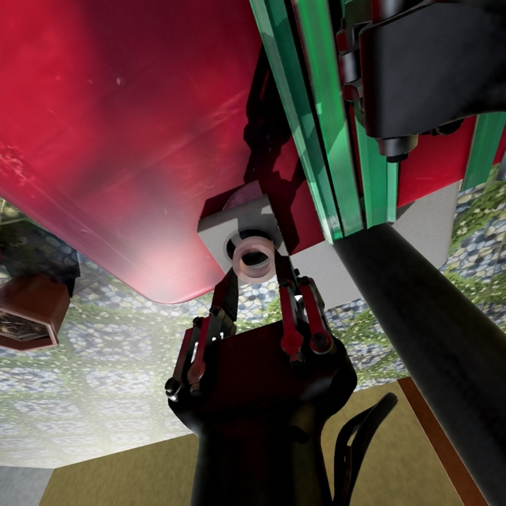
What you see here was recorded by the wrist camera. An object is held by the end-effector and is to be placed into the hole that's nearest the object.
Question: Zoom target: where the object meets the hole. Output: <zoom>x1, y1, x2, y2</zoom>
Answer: <zoom>190, 190, 310, 310</zoom>
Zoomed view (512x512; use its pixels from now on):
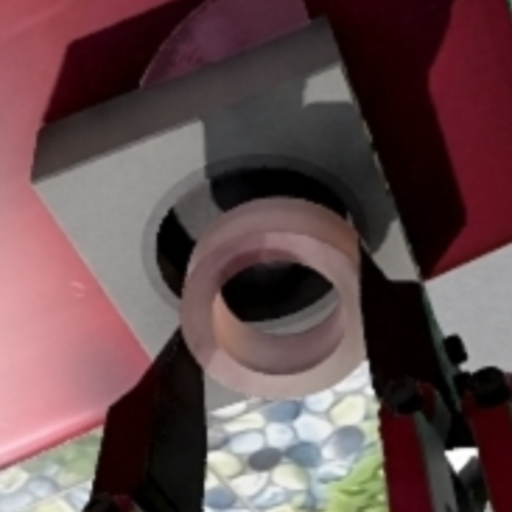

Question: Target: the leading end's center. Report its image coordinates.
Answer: [280, 281]

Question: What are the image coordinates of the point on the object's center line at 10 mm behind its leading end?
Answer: [279, 304]

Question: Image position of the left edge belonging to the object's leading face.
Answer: [189, 290]

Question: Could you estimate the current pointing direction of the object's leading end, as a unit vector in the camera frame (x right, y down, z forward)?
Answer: [0.03, -0.48, 0.88]

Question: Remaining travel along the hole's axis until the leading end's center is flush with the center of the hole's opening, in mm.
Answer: 6.8 mm

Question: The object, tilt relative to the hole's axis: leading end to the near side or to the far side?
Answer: far side

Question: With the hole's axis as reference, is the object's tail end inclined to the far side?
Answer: no

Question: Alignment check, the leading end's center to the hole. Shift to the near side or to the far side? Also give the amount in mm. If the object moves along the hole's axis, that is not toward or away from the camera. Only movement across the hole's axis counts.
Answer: 4.7 mm to the near side

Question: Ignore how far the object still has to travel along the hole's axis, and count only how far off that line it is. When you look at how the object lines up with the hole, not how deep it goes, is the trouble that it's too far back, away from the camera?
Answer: Yes

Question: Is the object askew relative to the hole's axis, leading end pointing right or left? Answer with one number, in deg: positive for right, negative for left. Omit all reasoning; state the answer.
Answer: +6
